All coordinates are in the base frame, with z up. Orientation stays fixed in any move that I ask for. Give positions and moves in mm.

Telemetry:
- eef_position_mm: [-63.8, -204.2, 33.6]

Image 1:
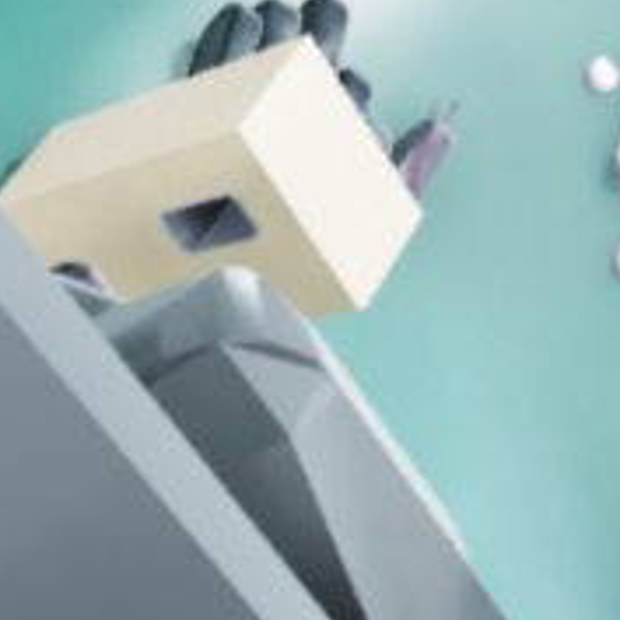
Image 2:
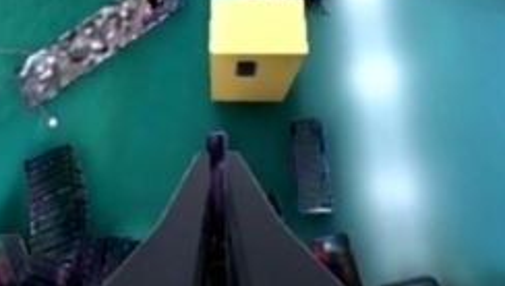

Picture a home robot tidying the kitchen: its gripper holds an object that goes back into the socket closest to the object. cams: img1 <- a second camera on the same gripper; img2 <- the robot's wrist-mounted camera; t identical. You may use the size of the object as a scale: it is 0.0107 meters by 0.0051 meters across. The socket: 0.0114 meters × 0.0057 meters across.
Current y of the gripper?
-204.2 mm

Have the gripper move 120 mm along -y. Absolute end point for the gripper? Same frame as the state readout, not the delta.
[-63.8, -324.2, 33.6]
